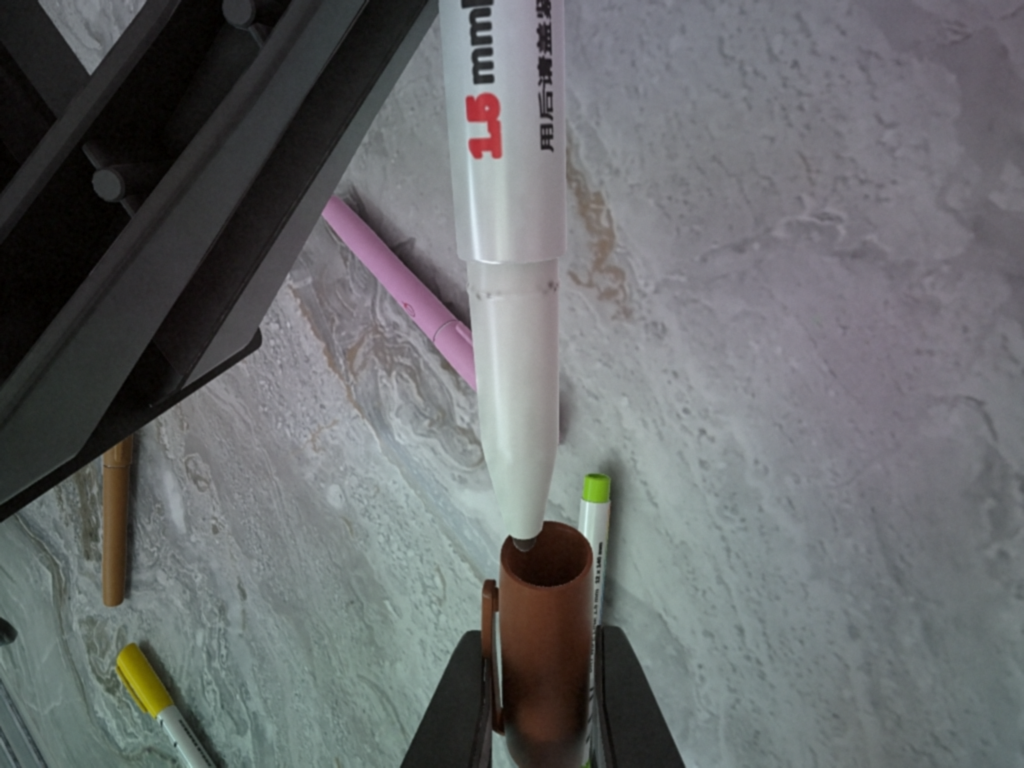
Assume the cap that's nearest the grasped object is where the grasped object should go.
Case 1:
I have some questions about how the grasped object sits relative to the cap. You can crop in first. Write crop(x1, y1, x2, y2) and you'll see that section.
crop(250, 340, 670, 760)
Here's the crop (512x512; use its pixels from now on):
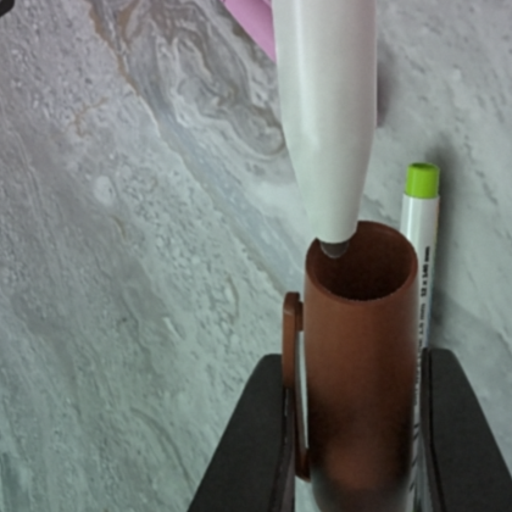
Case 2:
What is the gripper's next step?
Swing the grasped object's back end 14° toward the camera, pivoting on its leading end. Shift the grasped object 2 mm right and 4 mm away from the camera. Then guide it straight in.
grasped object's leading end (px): (335, 255)
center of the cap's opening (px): (361, 260)
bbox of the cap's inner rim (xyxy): [312, 224, 411, 299]
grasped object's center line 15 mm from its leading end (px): (328, 98)
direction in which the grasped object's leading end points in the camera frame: [0.05, 0.94, 0.34]
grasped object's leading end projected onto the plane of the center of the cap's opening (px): (335, 292)
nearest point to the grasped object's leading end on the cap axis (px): (361, 223)
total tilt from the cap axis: 14°
